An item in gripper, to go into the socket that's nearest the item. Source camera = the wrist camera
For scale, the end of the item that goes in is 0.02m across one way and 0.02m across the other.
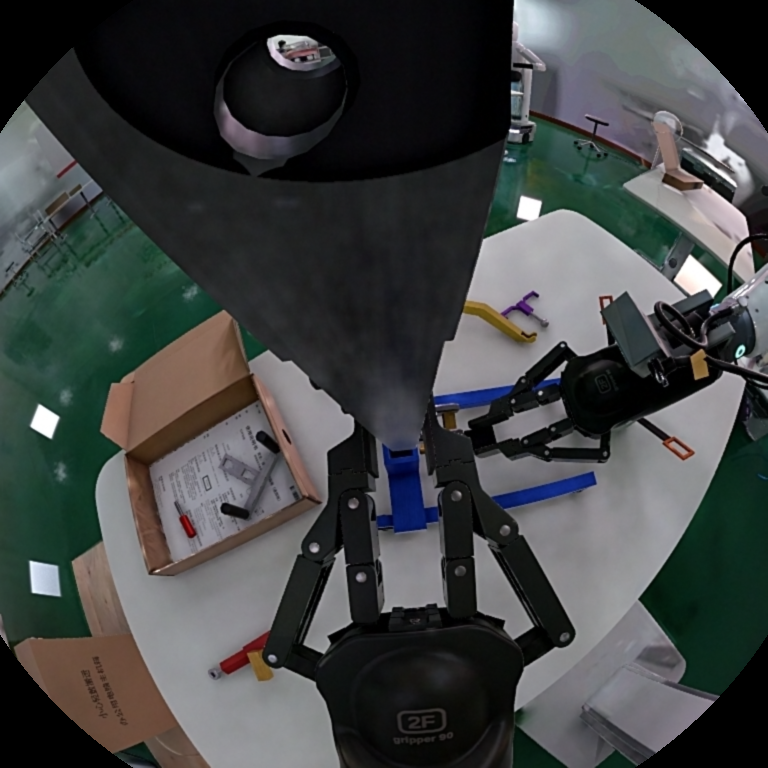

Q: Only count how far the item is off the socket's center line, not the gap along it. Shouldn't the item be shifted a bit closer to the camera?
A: No
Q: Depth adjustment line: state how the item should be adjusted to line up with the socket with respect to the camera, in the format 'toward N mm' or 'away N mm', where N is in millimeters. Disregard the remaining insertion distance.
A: away 5 mm
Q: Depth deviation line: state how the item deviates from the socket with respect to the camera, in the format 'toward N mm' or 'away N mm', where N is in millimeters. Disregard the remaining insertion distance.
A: toward 5 mm
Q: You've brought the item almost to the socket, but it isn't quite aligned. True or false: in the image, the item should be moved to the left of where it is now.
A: True
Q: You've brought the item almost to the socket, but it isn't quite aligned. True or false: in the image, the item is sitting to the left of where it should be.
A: False
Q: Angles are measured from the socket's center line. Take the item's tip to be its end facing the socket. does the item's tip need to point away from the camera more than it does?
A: no
